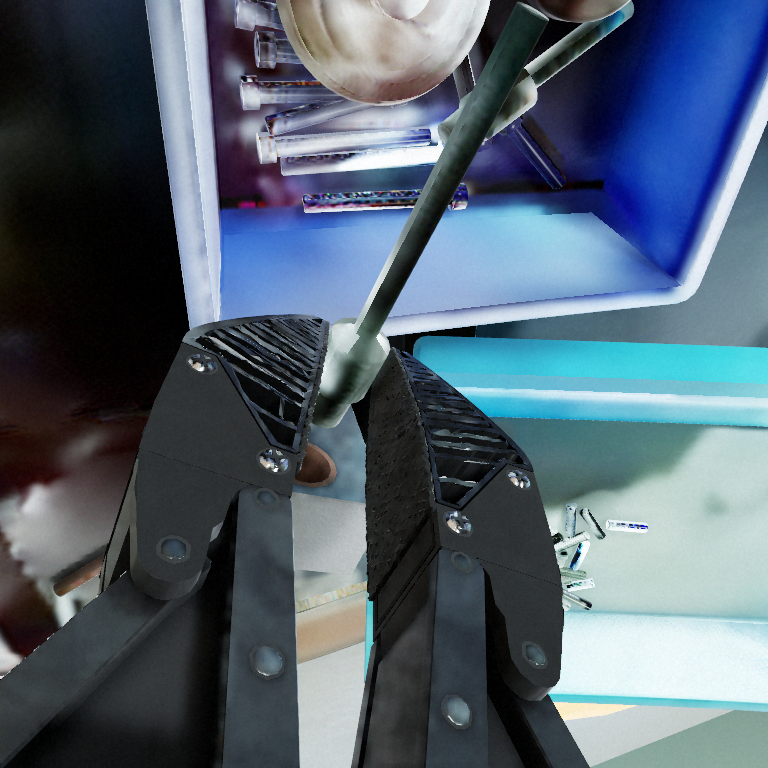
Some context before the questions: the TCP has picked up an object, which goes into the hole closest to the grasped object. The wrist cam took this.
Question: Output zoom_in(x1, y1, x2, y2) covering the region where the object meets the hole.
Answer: zoom_in(170, 190, 530, 550)
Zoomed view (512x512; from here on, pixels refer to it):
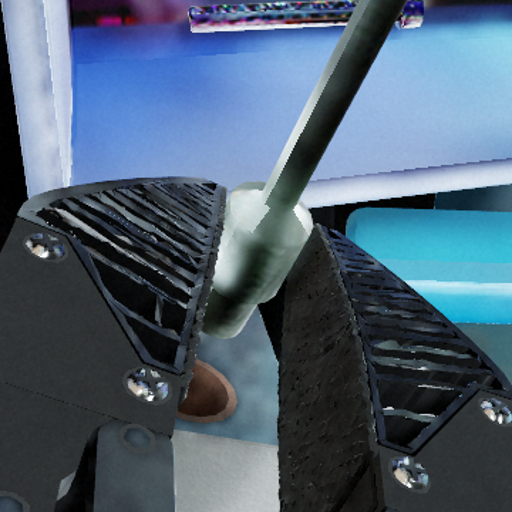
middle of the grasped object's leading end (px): [217, 316]
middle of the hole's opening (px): [186, 386]
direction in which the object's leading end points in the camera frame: [-0.39, 0.65, 0.65]
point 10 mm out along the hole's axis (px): [203, 349]
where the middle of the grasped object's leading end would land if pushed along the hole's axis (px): [181, 394]

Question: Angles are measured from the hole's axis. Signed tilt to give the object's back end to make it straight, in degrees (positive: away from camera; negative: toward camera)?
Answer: +15.7°

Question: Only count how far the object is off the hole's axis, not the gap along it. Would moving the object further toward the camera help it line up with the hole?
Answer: No

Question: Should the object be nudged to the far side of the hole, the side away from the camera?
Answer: Yes
